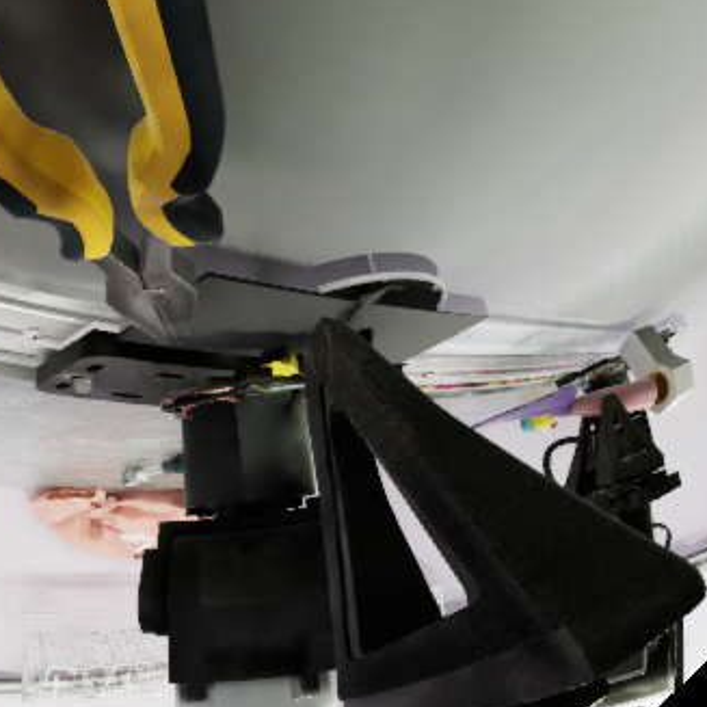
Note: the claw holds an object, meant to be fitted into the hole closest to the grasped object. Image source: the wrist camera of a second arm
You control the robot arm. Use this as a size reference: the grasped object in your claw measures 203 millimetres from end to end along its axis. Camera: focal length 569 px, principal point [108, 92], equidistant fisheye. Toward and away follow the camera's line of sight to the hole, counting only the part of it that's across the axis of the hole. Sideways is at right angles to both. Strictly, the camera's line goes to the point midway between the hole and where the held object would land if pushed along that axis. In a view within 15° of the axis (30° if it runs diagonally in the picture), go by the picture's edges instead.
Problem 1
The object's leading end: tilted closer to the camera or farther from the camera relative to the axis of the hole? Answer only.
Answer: closer
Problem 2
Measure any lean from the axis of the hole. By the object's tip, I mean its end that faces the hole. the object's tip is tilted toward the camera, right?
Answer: yes
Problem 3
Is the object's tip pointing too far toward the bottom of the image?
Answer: Yes
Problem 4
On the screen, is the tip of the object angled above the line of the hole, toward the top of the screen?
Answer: No
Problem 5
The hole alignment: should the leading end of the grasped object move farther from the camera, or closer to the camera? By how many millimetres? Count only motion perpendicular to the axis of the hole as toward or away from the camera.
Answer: Hard to tell from this view: somewhere between 6 mm closer and 5 mm farther. A closer look or another angle would help.
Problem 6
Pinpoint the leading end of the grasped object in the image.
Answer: [648, 392]
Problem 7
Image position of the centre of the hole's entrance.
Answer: [656, 388]
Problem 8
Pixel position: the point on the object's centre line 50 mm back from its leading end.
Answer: [612, 403]
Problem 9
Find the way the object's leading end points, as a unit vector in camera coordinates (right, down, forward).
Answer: [0.99, 0.04, -0.13]
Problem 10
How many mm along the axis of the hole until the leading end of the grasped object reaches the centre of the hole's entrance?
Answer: Unclear at this size: roughly 0 to 61 mm. A closer look would help.
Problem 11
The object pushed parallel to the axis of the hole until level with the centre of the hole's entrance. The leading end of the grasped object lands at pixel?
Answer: [656, 388]
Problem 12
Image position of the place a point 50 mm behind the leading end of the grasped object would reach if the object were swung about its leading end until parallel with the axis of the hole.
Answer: [619, 406]
